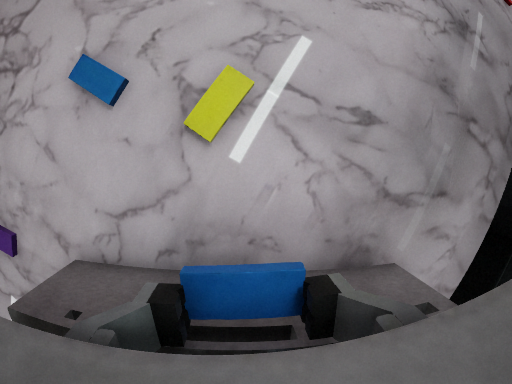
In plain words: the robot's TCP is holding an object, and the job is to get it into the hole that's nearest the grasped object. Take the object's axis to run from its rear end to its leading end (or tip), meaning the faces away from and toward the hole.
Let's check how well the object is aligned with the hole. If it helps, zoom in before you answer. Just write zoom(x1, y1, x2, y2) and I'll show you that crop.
zoom(100, 144, 340, 384)
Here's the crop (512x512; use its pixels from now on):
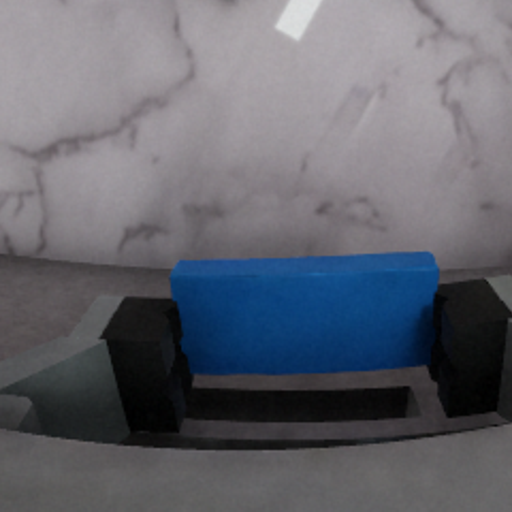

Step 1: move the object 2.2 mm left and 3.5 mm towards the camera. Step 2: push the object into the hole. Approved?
Not yet. That move goes the wrong way. Swing the object's rear end 4° right, pivoting on its leading end. Turn it 2° counterclockwise, as seen from its rear end. Shift the object 2.2 mm left and 3.5 mm away from the camera. Then guide it straight in.

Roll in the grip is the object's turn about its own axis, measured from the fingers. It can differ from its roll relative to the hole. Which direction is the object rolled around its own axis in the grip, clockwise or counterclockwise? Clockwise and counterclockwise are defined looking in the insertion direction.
clockwise
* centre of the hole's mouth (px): (297, 405)
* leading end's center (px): (309, 363)
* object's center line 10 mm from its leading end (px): (306, 316)
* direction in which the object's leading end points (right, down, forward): [0.03, 0.99, 0.15]
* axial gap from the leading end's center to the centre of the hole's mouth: 12.9 mm
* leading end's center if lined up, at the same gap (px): (297, 352)
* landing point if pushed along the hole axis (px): (308, 417)
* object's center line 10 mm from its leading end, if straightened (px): (310, 315)
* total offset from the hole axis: 4.1 mm
